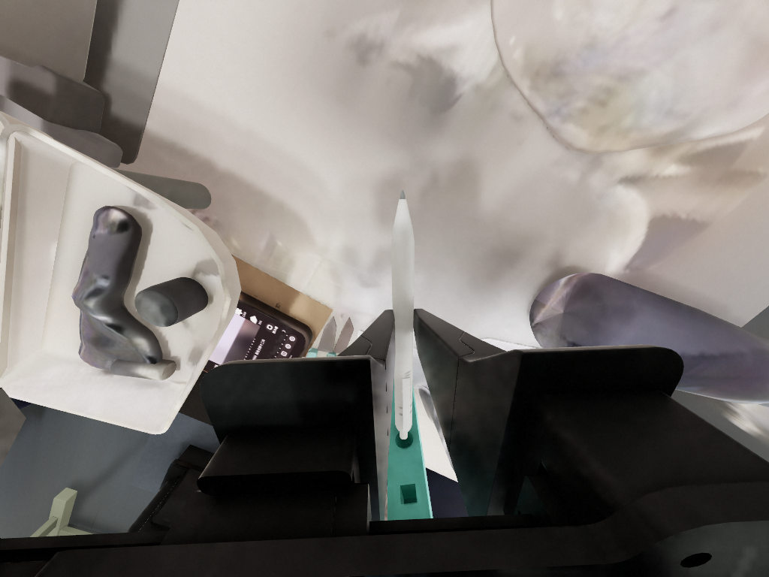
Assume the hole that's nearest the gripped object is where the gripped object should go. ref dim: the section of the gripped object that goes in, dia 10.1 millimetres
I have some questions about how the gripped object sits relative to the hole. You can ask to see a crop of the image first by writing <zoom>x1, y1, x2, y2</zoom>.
<zoom>340, 360, 440, 460</zoom>
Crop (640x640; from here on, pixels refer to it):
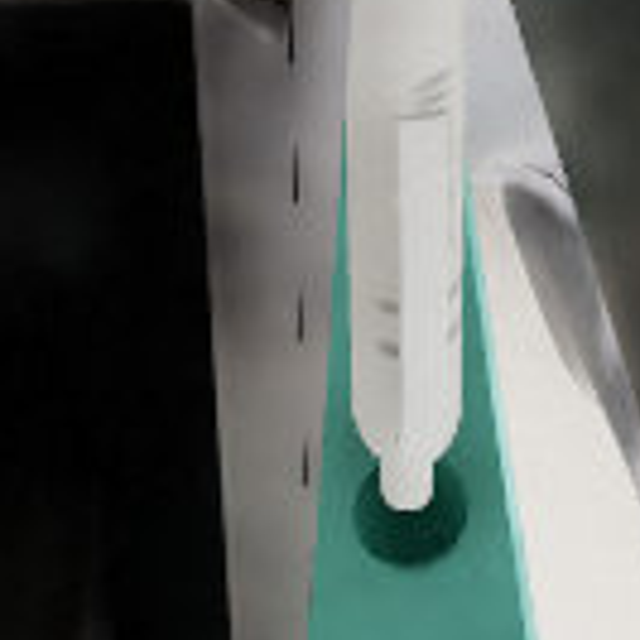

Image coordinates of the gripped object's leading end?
[406, 491]

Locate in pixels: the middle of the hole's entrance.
[410, 508]

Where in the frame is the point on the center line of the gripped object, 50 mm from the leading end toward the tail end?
[404, 69]

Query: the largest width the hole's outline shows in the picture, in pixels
119 px

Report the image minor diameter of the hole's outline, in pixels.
109 px

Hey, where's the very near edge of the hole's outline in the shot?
[423, 565]

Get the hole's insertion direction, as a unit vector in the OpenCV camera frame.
[0.20, 0.93, 0.31]

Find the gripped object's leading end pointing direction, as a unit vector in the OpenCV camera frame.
[0.03, 0.94, 0.34]

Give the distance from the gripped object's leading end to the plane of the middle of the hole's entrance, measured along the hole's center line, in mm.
4.7 mm

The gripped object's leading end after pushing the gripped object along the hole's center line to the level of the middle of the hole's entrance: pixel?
[414, 526]

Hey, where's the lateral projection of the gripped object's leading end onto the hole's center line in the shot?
[401, 473]

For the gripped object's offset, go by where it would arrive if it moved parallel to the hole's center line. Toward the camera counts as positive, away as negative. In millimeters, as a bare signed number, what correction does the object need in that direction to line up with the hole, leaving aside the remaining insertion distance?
-1.9

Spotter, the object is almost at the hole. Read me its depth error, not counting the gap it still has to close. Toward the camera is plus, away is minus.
+1.9 mm

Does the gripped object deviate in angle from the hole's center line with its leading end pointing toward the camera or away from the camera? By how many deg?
away, 3 degrees

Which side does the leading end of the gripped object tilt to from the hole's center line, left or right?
left

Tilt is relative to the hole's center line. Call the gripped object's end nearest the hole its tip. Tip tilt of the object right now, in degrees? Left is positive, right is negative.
+10°
